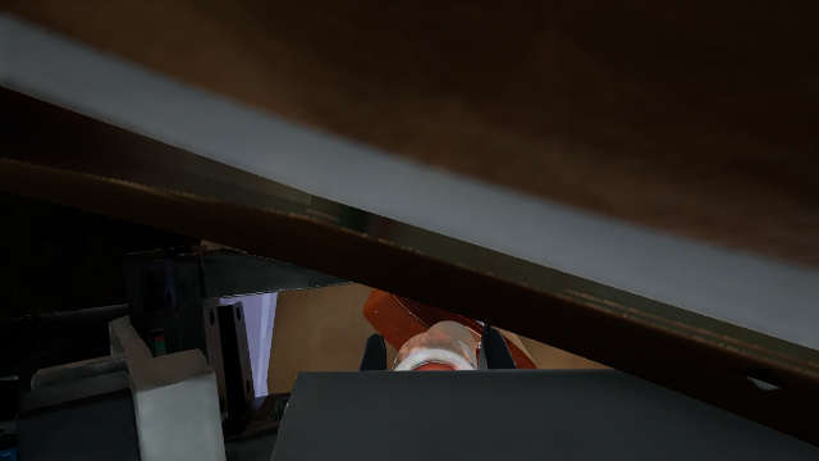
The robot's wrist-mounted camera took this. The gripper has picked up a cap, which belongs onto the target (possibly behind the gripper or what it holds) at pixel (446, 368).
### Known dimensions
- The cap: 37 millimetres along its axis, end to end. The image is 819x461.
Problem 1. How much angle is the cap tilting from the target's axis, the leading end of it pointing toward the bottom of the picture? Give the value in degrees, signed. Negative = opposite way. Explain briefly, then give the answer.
Leading end at (432, 371)
10 mm back along its center line: (433, 377)
If it were straight, that would be at (431, 379)
The difference has a component of 2.4 px toward the top of the picture
At about 3.68 px/mm, that's 2.4 / 3.68 = 0.7 mm
Its tail end leans asin(0.7 / 10) = 4° that way, so its leading end points toward the bottom of the picture
Answer: 4

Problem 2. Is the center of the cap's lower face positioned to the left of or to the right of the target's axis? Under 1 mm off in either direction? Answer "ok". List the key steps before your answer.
Leading end at (432, 371), target at (446, 368)
Gap along the axis ≈ 2.6 mm
Pushed straight on, it lands at (433, 368)
Its miss has a component of 13.8 px to the left
Scale that way ≈ 3.37 px/mm
Offset = 13.8 / 3.37 = 4.1 mm
Answer: Left

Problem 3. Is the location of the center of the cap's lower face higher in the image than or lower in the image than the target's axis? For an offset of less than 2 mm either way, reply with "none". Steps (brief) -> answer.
Leading end at (432, 371), target at (446, 368)
Gap along the axis ≈ 2.6 mm
Pushed straight on, it lands at (433, 368)
Its miss has a component of 0.7 px toward the bottom of the picture
Scale that way ≈ 3.38 px/mm
Offset = 0.7 / 3.38 = 0.2 mm
Answer: none
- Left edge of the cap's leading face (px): (393, 370)
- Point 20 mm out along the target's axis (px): (446, 386)
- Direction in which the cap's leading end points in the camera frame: [0.03, 0.09, 1.00]
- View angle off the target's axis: 13°
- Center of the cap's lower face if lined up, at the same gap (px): (446, 370)
